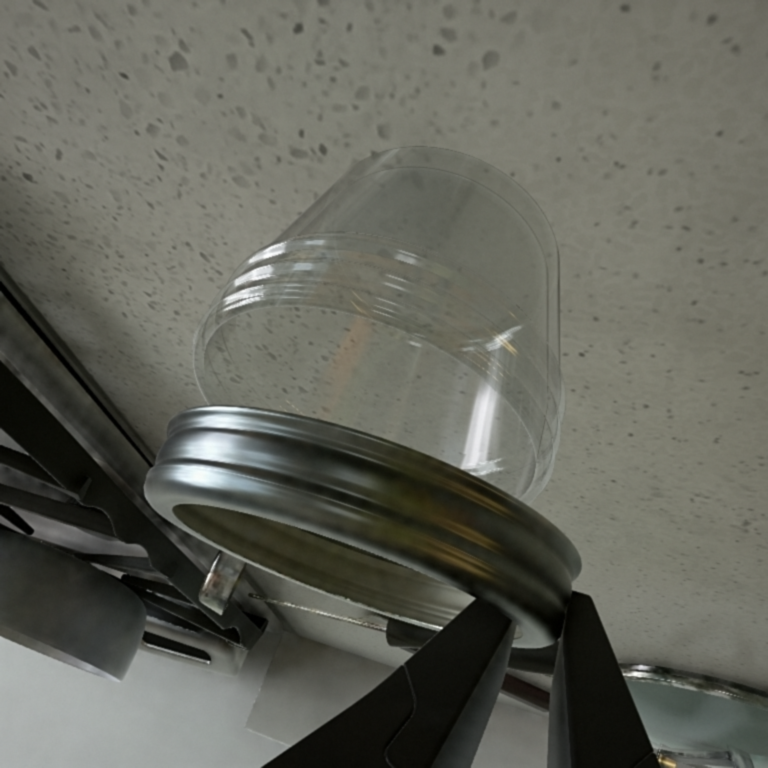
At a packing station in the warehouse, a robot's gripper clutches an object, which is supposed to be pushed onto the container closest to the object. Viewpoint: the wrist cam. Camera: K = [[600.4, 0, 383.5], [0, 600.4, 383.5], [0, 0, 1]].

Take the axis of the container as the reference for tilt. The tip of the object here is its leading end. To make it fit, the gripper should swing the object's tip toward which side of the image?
Right
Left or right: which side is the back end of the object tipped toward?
Right
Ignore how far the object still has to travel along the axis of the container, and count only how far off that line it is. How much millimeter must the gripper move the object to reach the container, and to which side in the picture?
7 mm to the left
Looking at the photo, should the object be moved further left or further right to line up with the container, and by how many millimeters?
Further left, 7 mm
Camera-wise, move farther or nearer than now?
Nearer
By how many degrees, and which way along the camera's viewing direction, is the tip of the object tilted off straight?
8.8° toward the camera
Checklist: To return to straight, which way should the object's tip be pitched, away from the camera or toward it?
The tip should be pitched 8.8° away from the camera.
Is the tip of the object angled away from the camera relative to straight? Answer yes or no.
no
